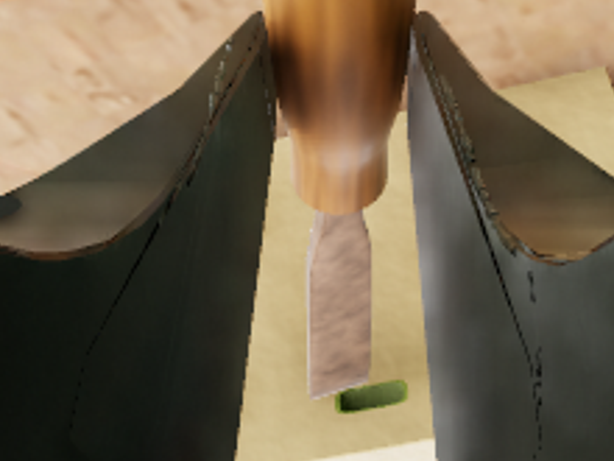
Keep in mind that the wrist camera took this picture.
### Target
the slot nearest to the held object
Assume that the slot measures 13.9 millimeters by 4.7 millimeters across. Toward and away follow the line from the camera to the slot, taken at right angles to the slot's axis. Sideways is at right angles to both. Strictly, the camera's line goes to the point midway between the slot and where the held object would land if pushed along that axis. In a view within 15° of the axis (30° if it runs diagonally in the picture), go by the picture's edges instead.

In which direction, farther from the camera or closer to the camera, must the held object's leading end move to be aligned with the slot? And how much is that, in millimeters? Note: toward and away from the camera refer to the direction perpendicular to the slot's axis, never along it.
3 mm closer

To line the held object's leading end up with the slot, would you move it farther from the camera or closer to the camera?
closer

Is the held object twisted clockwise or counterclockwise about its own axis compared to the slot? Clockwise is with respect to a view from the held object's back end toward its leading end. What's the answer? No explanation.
counterclockwise

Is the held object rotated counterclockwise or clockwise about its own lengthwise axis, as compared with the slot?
counterclockwise

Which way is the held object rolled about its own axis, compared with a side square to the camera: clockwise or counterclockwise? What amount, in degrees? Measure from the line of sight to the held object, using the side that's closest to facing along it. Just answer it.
19° counterclockwise

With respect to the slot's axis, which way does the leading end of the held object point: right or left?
left

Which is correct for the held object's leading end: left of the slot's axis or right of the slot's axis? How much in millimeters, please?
5 mm left

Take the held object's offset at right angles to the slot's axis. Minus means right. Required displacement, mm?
-5 mm

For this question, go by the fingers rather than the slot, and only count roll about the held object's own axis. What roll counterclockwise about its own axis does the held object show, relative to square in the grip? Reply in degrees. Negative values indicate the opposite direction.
20
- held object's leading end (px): (339, 390)
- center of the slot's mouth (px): (371, 397)
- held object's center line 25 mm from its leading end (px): (339, 326)
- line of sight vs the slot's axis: 29°
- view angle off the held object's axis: 27°
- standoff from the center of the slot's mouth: 4 mm
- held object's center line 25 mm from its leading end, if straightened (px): (304, 330)
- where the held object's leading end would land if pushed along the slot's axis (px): (344, 399)
